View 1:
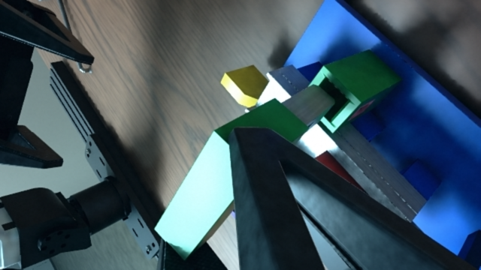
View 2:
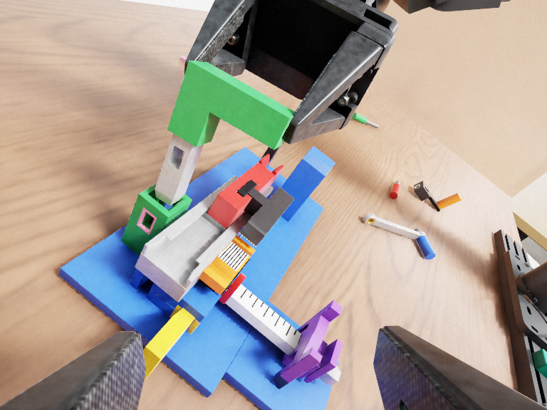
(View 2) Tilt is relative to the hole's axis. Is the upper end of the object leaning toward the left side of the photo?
Yes

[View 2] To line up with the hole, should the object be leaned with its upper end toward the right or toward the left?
Its upper end should be leaned toward the right.

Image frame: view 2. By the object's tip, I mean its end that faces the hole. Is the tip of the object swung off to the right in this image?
Yes.

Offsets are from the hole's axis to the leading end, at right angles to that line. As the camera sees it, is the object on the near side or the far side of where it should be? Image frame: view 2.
the near side

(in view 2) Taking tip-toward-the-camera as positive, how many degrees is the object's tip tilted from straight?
10.4 degrees

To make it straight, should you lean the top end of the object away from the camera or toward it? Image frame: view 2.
toward
